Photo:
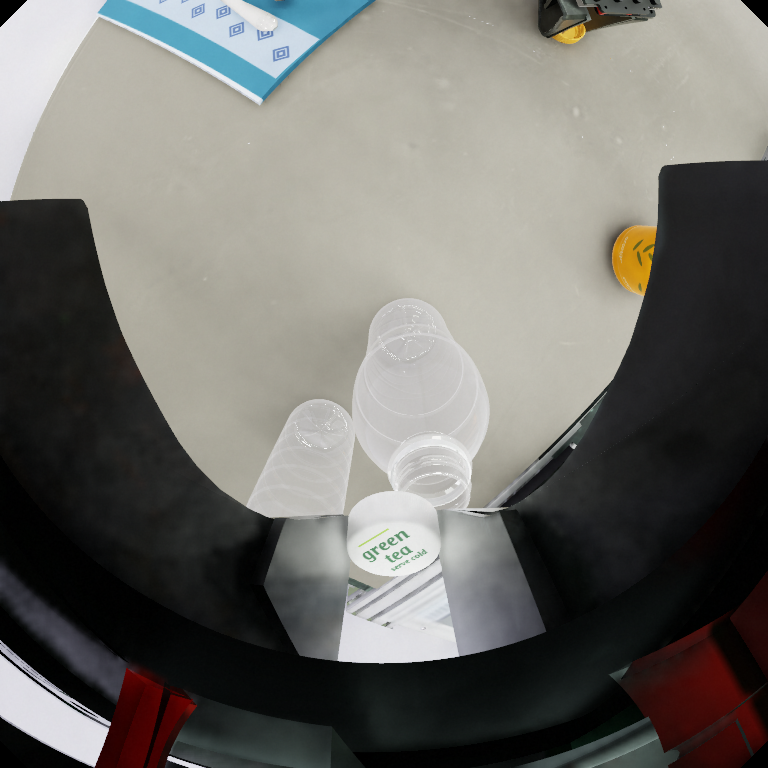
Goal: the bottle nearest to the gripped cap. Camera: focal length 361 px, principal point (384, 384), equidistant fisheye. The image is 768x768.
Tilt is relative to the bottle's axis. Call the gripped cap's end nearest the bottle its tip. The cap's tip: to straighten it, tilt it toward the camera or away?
Away, by 1.5°.
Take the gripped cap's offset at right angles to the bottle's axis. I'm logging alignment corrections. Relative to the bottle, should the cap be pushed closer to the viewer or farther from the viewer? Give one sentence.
It should be pushed closer to the viewer.
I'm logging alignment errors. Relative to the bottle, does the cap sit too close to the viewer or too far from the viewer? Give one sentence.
It sits too far from the viewer.
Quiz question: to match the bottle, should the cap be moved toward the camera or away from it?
Toward it
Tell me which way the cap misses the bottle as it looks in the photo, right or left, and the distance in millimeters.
Left, 14.6 millimeters
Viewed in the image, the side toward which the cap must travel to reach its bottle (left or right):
Right
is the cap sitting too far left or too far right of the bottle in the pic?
too far left
